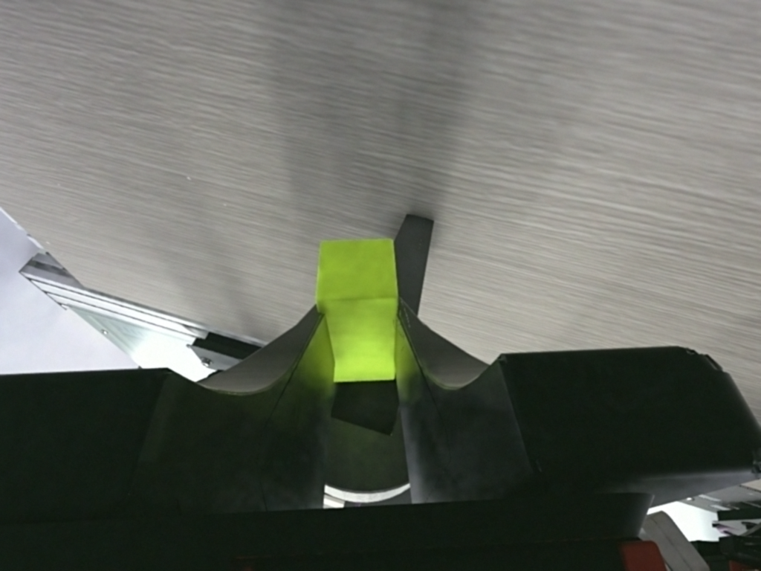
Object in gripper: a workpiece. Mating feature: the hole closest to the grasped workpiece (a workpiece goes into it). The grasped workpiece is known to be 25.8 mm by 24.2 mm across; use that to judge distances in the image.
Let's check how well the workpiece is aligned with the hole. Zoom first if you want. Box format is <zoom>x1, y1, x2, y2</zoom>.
<zoom>220, 240, 480, 500</zoom>
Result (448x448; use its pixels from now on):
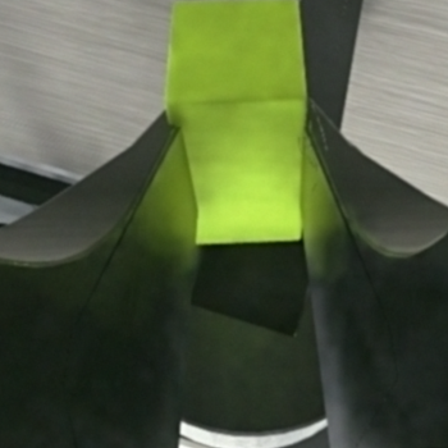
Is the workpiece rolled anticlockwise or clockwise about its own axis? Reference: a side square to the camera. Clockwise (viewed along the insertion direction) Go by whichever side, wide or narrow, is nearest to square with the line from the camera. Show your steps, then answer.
Across its leading end, its midline runs from (195, 195) to (298, 191)
Square to the camera, that would run from (195, 198) to (297, 189)
So it's rolled about 3° clockwise
Answer: Clockwise
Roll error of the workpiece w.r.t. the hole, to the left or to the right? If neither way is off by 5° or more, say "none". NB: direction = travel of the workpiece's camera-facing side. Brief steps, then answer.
Across its leading end, its midline runs from (195, 195) to (298, 191)
Matched to the hole, that would run from (198, 182) to (296, 205)
So it's rolled about 18° to the right
Answer: Right
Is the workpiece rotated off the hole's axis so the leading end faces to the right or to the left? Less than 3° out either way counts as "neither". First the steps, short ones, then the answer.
Leading end at (246, 193)
50 mm back along its center line: (235, 47)
If it were straight, that would be at (252, 81)
The difference has a component of 19.9 px to the left
At about 5.62 px/mm, that's 19.9 / 5.62 = 3.5 mm
Its tail end leans asin(3.5 / 50) = 4° that way, so its leading end points to the right
Answer: Right
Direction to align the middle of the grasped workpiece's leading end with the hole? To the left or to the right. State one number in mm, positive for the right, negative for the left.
+2.4
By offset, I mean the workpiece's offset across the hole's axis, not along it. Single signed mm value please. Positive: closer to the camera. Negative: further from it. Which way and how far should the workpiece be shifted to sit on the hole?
12.9
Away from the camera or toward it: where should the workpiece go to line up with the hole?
Toward it
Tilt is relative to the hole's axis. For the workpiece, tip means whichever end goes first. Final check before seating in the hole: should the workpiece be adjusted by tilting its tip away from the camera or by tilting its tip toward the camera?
It should be adjusted by tilting its tip 9° away from the camera.
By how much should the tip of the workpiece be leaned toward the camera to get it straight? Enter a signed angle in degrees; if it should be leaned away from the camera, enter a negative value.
-9°
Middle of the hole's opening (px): (253, 251)
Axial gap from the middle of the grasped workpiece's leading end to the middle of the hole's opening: 2.7 mm
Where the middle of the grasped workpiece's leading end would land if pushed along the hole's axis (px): (246, 198)
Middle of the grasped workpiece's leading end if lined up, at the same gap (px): (253, 247)
